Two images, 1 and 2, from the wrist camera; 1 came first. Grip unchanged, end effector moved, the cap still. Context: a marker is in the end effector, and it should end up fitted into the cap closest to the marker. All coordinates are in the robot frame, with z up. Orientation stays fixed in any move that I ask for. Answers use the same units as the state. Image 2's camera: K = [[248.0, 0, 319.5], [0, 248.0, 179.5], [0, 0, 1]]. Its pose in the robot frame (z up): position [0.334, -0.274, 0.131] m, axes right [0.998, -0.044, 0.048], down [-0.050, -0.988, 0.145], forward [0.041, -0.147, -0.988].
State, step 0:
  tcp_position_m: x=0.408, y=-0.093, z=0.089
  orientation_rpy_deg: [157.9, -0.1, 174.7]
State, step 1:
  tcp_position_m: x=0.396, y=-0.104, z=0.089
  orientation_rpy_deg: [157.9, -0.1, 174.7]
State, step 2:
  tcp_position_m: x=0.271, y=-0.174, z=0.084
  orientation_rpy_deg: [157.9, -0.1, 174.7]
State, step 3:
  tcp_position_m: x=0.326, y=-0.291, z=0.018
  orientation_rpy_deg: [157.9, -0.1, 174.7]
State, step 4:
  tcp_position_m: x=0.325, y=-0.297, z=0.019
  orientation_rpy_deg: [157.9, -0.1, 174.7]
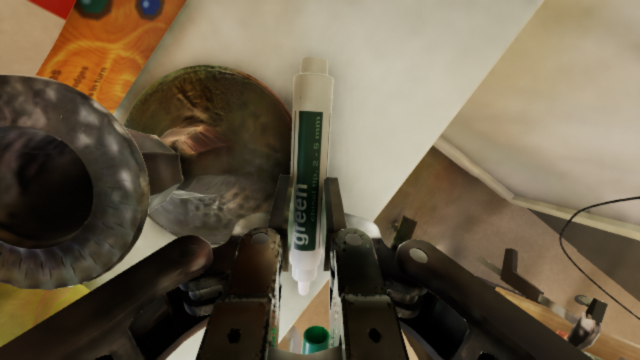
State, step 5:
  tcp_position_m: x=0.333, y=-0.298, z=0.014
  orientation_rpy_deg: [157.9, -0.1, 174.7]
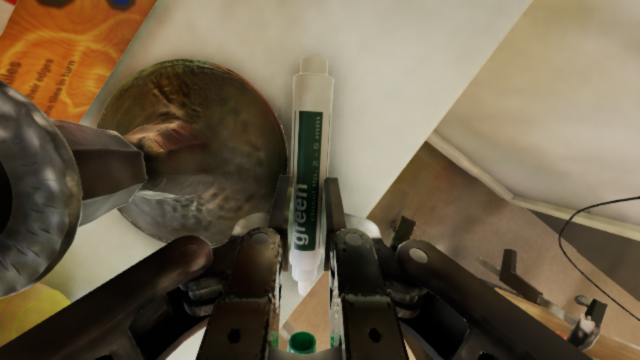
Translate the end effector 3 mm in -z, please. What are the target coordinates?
x=0.333, y=-0.298, z=0.011
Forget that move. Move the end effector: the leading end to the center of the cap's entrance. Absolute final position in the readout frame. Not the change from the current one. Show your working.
Now at x=0.333, y=-0.298, z=0.014
Move by x=-0.002, y=-0.027, z=0.000
x: 0.333 - 0.002 = 0.331
y: -0.298 - 0.027 = -0.325
z: 0.014 + 0.000 = 0.014
So: x=0.331, y=-0.325, z=0.014
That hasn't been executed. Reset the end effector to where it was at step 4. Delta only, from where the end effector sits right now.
x=-0.008, y=0.001, z=0.005
